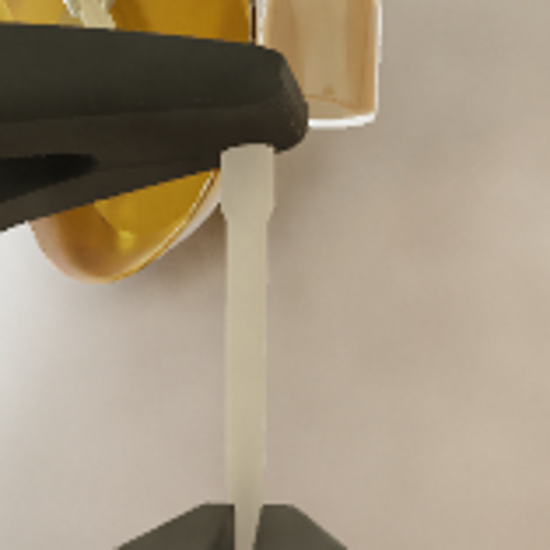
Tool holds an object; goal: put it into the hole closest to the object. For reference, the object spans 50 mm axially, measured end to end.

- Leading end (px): (247, 142)
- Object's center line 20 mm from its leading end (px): (246, 399)
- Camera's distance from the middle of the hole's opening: 6.8 cm
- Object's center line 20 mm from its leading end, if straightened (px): (240, 406)
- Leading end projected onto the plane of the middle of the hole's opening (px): (248, 108)

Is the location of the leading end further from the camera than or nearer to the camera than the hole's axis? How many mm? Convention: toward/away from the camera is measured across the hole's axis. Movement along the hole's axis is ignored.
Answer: 0 mm

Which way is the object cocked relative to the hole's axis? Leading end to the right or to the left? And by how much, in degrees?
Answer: 1 degree left

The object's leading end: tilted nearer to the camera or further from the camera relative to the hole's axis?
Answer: Nearer
